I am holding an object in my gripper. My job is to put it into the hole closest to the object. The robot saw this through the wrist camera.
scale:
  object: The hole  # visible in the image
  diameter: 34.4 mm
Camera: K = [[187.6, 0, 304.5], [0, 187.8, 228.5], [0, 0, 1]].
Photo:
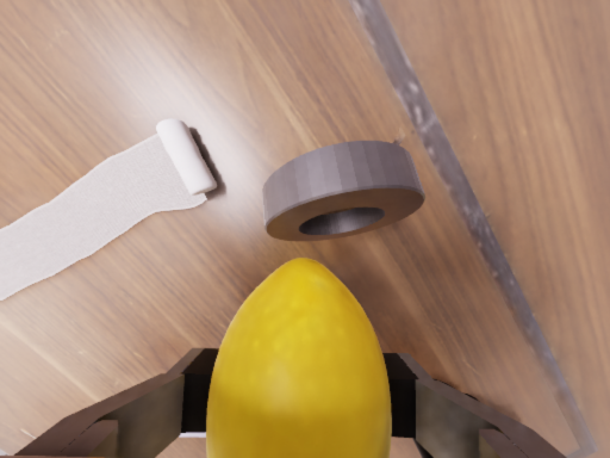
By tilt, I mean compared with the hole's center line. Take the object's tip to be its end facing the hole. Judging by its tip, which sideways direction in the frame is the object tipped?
Right
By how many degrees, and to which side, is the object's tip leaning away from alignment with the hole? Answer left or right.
10 degrees, right
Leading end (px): (303, 257)
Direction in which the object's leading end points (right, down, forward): [0.02, -1.00, 0.05]
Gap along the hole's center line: 11.7 mm
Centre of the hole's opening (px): (340, 223)
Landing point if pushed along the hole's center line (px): (299, 227)
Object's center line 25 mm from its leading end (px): (302, 326)
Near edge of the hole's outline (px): (343, 209)
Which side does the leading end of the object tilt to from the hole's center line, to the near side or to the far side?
Near side
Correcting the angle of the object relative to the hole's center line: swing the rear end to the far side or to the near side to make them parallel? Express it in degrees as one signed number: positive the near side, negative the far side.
11
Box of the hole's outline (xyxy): [298, 207, 385, 235]
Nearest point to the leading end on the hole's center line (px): (346, 252)
